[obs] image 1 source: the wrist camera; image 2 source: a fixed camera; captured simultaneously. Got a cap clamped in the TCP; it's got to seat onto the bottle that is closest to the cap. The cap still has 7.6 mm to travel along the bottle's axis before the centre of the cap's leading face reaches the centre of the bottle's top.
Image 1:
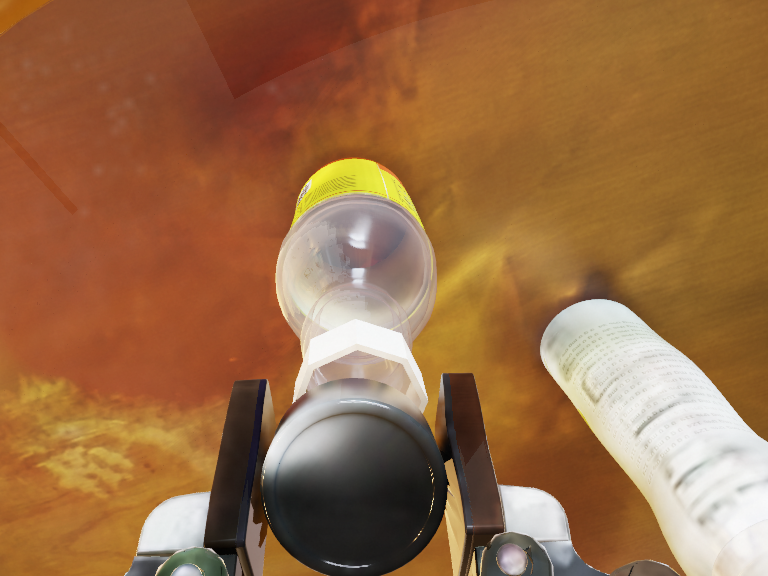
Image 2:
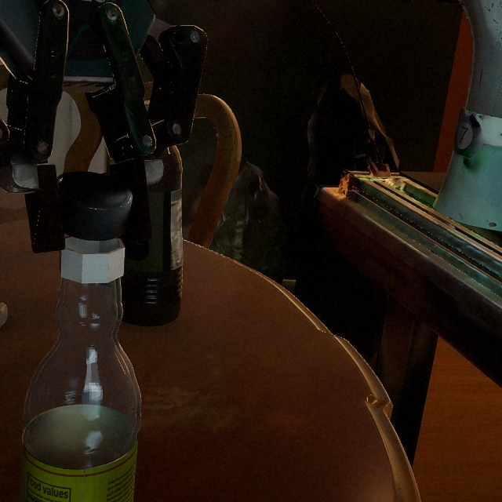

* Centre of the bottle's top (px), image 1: (359, 405)
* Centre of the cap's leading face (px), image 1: (353, 457)
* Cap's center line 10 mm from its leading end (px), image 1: (354, 475)
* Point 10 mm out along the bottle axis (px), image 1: (360, 430)
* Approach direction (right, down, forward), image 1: [-0.06, -0.34, 0.94]
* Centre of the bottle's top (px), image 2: (92, 243)
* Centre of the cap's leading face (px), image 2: (87, 221)
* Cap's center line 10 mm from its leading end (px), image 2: (91, 202)
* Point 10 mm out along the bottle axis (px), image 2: (93, 222)
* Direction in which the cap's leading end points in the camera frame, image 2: [-0.25, 0.84, 0.48]
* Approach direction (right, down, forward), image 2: [-0.11, 0.94, 0.32]
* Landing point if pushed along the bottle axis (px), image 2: (87, 237)
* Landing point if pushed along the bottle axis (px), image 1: (353, 437)
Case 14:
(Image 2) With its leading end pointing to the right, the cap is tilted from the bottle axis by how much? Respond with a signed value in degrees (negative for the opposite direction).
-6.3
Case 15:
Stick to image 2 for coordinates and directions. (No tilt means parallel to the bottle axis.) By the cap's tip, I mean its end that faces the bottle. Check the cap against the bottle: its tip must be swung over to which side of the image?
Right
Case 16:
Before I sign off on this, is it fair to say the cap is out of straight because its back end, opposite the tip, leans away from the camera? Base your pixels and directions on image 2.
No
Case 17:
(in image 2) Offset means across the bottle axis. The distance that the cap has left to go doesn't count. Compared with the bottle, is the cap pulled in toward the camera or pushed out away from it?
Pushed out
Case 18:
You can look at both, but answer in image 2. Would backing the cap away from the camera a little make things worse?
Yes
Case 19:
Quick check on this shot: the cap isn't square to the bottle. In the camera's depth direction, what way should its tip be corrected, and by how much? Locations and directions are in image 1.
Toward the camera, 13.4°
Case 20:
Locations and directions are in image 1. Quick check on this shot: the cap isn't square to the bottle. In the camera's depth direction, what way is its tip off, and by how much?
Away from the camera, 13.4°
